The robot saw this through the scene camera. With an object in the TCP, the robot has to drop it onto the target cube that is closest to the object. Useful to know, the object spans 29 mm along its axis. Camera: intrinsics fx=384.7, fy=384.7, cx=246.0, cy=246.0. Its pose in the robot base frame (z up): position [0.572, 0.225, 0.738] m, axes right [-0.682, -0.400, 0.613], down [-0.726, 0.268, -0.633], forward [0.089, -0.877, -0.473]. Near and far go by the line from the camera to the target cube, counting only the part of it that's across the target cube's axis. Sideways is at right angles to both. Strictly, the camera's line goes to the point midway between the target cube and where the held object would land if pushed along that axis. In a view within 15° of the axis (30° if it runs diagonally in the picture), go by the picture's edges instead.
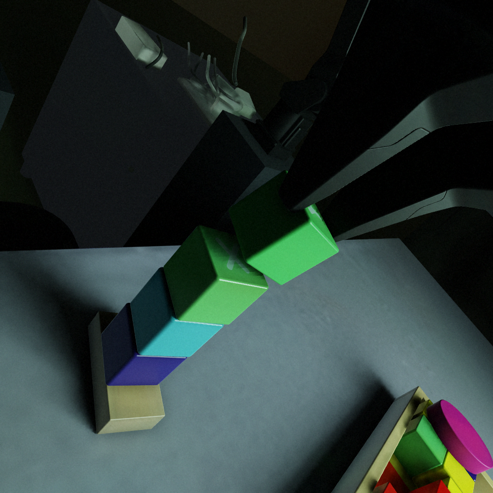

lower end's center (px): [254, 247]
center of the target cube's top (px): [234, 255]
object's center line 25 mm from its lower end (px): [304, 216]
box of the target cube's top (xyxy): [197, 222, 271, 288]
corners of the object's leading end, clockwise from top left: [226, 207], [262, 236], [281, 287], [244, 262]
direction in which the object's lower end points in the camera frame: [-0.80, 0.51, 0.31]
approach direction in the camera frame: [-0.61, 0.63, 0.47]
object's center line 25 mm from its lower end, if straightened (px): [293, 207]
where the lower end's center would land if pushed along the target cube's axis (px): [245, 256]
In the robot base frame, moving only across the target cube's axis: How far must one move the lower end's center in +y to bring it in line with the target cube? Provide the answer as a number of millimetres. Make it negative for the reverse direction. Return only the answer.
6.3
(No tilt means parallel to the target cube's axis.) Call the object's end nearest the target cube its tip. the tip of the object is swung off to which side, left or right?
left
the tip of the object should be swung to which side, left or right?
right
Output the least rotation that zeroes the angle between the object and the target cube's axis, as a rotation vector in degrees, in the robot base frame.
[-11, 12, 0]
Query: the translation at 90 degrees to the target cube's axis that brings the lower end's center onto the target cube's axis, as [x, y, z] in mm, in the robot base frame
[2.9, 6.3, 0.0]
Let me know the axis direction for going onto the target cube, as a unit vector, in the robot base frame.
[0.00, 0.00, -1.00]
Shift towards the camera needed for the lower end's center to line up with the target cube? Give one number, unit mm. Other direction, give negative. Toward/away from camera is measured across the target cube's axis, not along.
6.0
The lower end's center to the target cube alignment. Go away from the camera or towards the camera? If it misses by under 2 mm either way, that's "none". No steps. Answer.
towards
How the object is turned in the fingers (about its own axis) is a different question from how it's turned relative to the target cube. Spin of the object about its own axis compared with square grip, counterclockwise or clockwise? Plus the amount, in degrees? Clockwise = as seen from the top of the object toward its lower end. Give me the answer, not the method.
clockwise, 3°
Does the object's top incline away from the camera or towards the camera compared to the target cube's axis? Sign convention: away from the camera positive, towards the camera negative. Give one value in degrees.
10
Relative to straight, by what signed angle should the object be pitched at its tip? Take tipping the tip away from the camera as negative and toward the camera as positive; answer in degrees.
-10°
